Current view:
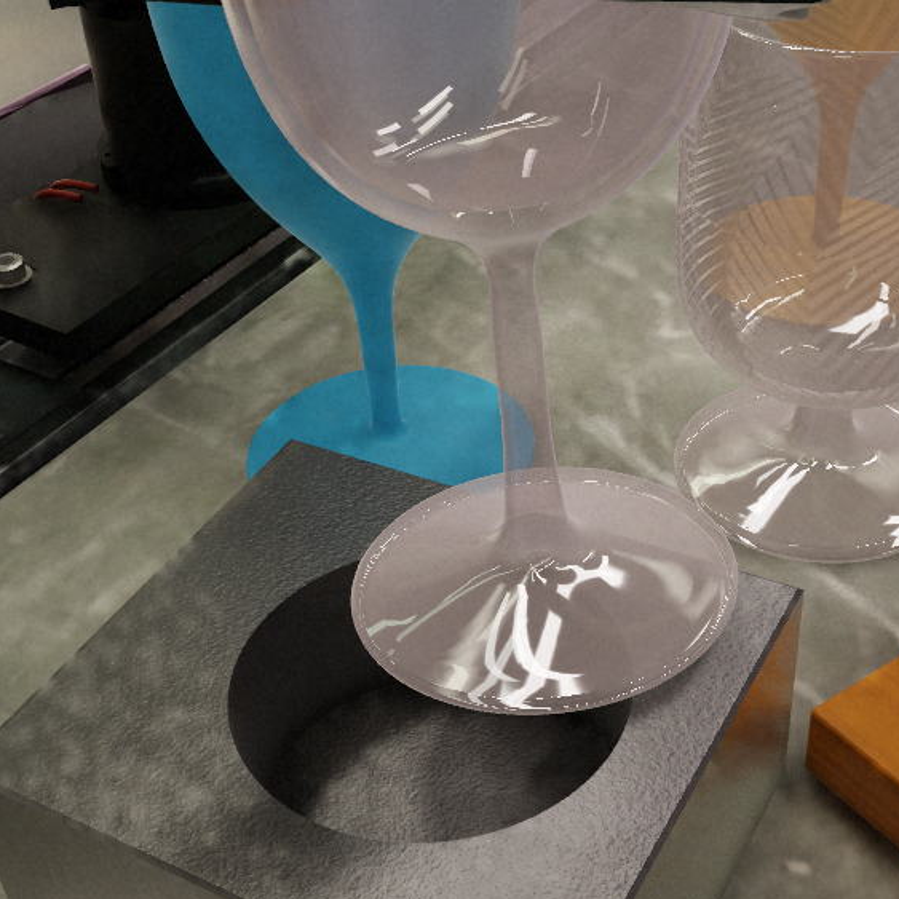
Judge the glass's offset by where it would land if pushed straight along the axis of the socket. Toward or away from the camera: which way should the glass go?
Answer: Toward the camera
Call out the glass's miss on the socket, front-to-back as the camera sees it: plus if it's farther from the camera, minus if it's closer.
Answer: +16 mm
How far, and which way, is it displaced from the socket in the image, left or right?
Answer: 21 mm right
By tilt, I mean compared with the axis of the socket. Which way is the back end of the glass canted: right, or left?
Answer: It's canted left.
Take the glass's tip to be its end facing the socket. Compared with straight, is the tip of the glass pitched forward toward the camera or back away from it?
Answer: The tip is pitched forward toward the camera.
